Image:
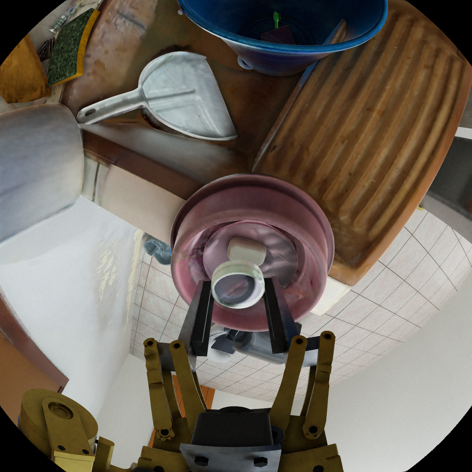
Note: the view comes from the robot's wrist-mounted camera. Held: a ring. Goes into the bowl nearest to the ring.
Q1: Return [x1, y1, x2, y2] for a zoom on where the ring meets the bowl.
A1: [90, 110, 350, 370]
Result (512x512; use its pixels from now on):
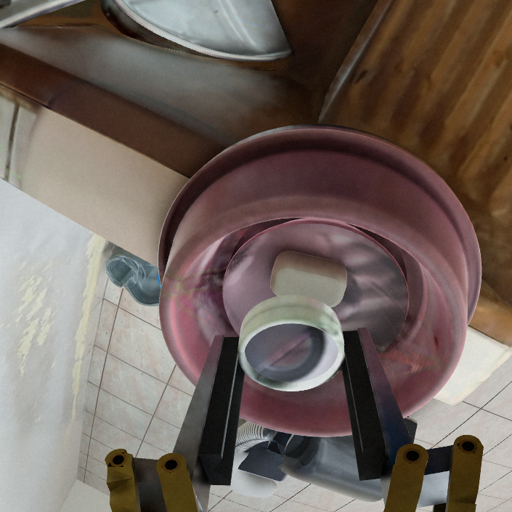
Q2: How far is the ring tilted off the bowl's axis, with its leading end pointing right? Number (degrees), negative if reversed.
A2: -8
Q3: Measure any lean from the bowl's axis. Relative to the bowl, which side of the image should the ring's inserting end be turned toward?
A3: Right
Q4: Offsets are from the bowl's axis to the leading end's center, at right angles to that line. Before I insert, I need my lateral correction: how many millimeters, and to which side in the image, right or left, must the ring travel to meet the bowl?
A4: 9.8 mm, right
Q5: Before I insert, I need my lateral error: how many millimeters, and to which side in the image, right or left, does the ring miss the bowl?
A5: 9.8 mm, left
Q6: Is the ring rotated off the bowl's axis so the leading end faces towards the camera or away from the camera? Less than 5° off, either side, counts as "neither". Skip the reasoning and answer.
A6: neither
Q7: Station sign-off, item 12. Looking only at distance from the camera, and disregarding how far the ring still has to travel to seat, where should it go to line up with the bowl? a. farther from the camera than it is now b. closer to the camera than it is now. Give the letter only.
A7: a
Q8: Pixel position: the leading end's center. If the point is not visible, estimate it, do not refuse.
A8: (291,333)
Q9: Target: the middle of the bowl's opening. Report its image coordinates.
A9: (308,350)
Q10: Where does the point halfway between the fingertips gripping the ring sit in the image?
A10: (291,348)
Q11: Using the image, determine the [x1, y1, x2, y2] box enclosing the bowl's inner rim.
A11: [172, 217, 449, 433]
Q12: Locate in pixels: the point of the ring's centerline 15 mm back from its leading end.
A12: (291,356)
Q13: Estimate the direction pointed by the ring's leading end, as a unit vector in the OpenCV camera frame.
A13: [0.00, -0.51, 0.86]
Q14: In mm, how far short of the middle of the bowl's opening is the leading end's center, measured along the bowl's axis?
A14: 9.8 mm
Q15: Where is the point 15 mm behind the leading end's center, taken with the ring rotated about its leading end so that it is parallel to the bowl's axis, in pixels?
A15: (287,355)
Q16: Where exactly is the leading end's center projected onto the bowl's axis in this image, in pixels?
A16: (306,363)
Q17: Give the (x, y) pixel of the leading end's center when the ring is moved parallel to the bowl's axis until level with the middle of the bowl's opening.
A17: (294,321)
